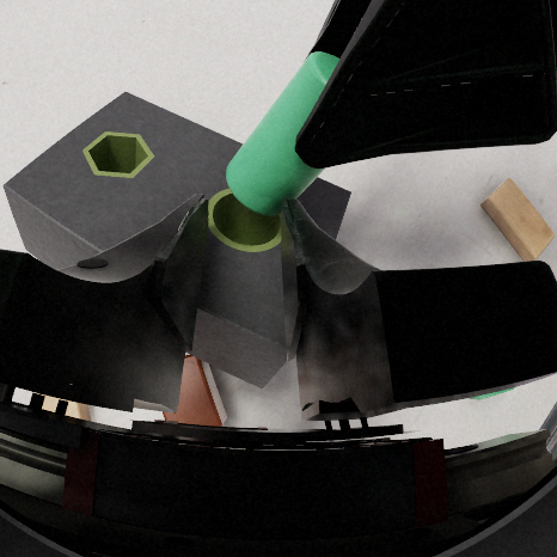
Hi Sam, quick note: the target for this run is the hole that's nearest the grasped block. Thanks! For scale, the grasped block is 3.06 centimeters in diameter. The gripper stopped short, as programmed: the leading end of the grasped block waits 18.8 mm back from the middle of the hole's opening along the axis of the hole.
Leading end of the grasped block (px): (256, 187)
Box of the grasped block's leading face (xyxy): [224, 159, 286, 217]
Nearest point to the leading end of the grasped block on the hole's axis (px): (255, 189)
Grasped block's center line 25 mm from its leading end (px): (289, 149)
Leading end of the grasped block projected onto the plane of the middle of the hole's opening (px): (248, 215)
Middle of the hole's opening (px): (247, 217)
